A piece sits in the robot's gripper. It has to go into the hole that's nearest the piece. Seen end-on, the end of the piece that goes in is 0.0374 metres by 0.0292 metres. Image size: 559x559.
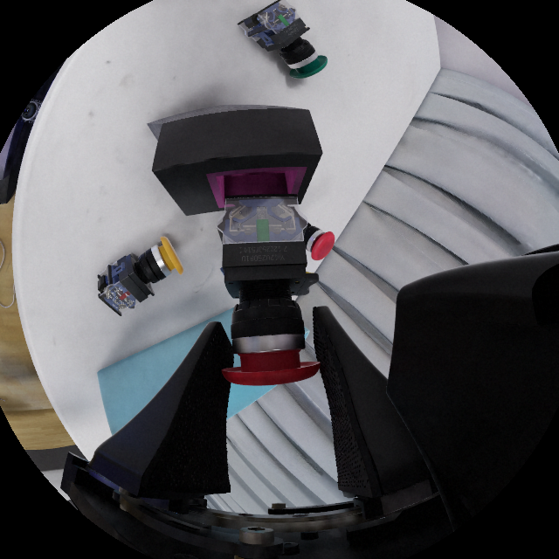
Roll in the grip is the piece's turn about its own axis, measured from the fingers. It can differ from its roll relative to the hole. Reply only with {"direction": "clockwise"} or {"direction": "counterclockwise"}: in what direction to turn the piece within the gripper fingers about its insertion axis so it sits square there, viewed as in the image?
{"direction": "counterclockwise"}

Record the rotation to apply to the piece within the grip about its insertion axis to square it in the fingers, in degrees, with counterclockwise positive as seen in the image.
+11°

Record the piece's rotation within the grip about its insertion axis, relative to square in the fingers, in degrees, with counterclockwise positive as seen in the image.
-11°

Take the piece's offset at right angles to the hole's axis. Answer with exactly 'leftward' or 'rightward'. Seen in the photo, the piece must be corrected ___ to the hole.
leftward

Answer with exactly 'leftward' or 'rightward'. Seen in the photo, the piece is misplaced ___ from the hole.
rightward

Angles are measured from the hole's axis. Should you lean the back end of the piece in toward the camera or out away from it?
away

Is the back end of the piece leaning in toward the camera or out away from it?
toward

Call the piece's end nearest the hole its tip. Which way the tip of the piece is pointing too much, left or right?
It points too much to the right.
